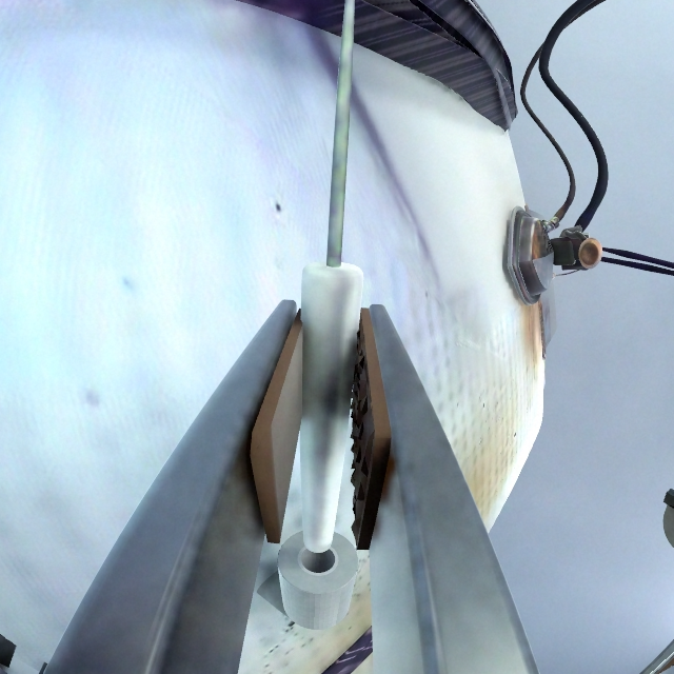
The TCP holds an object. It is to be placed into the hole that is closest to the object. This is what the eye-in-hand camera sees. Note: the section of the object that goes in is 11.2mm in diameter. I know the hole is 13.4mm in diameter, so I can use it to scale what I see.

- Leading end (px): (317, 543)
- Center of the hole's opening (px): (318, 558)
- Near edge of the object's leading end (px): (317, 554)
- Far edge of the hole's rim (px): (318, 545)
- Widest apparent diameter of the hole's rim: 34 px
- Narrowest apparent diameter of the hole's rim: 28 px
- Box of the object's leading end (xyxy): [303, 532, 331, 554]
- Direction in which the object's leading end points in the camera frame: [-0.06, 0.91, 0.40]
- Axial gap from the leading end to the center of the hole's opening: 15.2 mm
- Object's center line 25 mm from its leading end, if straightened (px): (319, 499)
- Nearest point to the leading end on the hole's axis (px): (318, 538)
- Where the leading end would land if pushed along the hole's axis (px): (316, 563)
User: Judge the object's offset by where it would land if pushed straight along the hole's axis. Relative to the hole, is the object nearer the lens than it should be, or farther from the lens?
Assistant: Nearer
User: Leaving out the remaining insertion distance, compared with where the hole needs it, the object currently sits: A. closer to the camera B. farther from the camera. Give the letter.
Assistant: A
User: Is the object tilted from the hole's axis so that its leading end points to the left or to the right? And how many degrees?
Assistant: 0°
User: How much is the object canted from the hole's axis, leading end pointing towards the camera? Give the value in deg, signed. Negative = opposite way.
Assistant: -1
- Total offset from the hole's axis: 2.4 mm
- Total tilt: 1°
